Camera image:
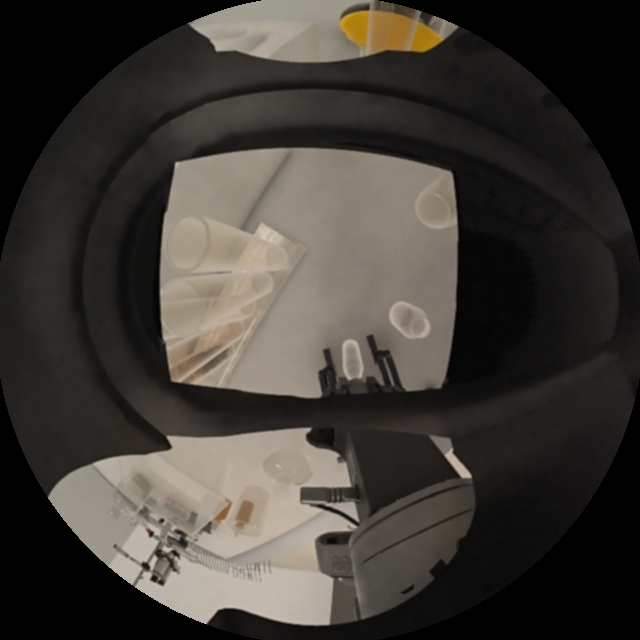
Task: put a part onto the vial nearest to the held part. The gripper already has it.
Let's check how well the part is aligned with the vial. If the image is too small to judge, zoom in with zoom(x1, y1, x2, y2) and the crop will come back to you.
zoom(310, 330, 410, 430)
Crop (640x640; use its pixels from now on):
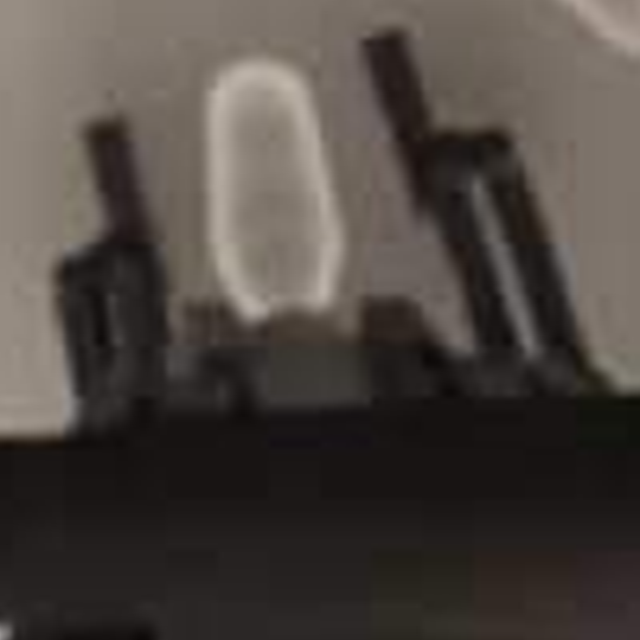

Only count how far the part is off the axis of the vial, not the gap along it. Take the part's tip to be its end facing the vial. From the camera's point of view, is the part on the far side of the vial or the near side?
The far side

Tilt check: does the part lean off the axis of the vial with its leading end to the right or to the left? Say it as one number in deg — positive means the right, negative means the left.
-8

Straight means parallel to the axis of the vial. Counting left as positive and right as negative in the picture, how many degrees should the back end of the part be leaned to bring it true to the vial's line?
8°

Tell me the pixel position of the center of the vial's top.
(281, 282)

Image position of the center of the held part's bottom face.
(290, 366)

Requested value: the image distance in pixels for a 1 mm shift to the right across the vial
6.7

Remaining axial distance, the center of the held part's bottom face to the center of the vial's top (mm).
3.0 mm

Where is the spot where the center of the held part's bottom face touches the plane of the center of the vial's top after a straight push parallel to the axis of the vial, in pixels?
(289, 357)
